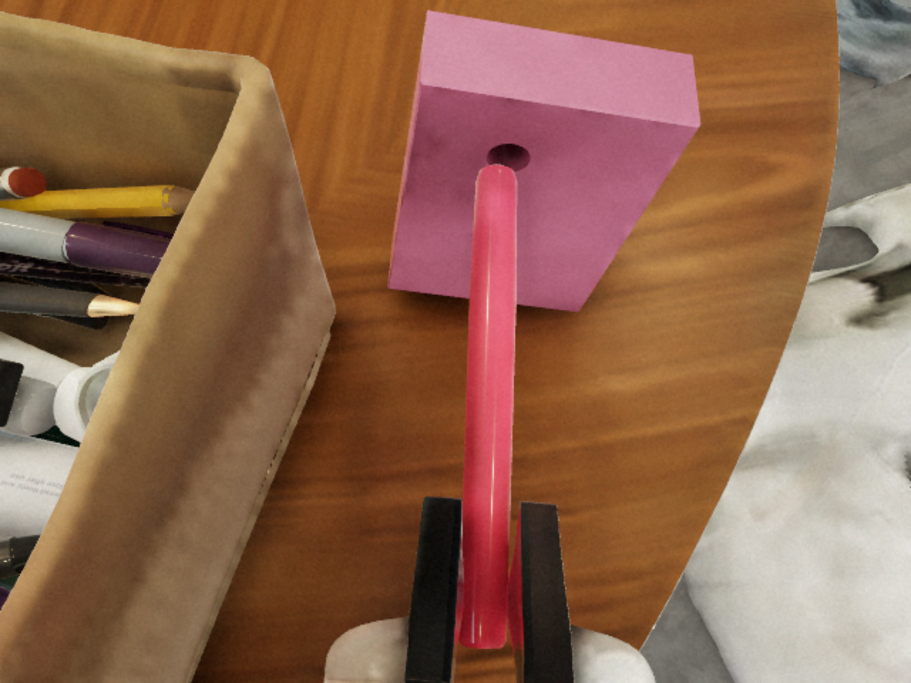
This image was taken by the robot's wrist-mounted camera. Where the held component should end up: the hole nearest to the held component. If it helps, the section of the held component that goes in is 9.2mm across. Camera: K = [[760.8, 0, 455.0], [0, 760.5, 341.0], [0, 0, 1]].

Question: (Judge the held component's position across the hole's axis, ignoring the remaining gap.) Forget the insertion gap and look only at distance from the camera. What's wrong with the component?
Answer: Too close to the camera.

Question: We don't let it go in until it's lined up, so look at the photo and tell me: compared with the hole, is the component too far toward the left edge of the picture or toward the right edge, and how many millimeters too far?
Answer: Toward the left edge, 3 mm

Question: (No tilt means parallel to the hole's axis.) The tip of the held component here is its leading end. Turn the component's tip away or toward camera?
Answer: away
